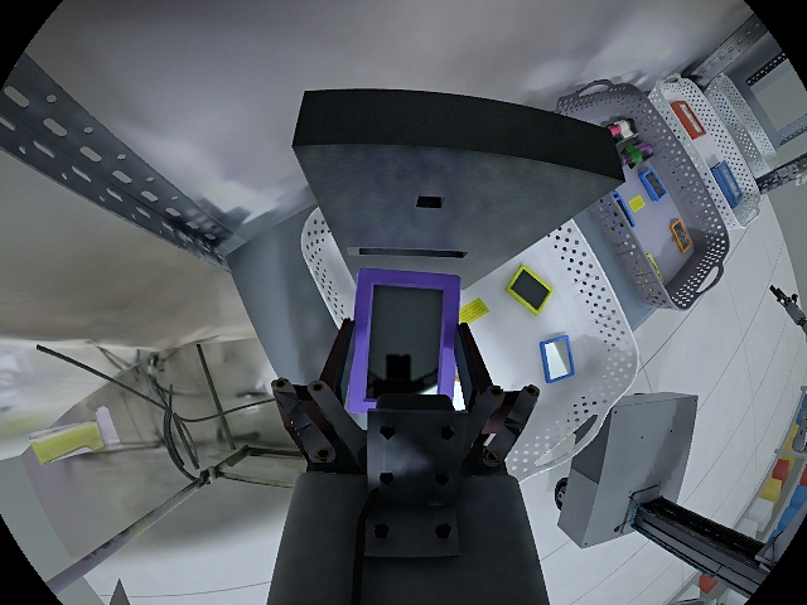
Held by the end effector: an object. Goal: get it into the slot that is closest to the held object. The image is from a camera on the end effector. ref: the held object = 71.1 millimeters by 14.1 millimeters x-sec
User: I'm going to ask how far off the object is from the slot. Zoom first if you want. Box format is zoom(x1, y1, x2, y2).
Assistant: zoom(290, 160, 510, 380)
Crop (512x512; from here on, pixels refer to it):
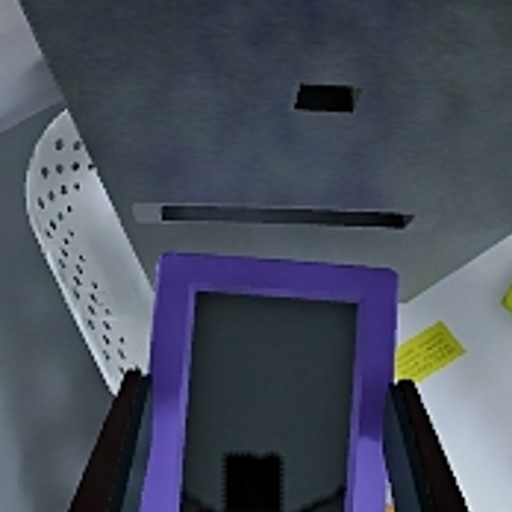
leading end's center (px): (279, 261)
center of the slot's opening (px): (287, 216)
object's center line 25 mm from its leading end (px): (273, 345)
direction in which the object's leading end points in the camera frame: [0.07, -0.99, 0.11]
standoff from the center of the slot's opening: 12 mm
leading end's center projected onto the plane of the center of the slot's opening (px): (279, 224)
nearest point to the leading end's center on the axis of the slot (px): (287, 255)
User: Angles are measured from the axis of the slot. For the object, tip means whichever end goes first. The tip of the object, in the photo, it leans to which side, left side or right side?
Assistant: right
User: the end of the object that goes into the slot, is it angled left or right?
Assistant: right
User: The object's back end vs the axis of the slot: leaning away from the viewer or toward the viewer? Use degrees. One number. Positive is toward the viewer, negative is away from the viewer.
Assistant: -0.6
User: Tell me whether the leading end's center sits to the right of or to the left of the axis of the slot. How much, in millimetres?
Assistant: 2 mm left
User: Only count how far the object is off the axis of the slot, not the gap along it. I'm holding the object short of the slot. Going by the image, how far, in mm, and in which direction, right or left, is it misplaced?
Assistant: 2 mm, left
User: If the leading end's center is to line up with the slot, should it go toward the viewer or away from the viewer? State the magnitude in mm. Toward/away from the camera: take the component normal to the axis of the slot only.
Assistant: Hard to tell from this view: probably between 14 mm toward and 1 mm toward. I'd look again from closer, or from another side.
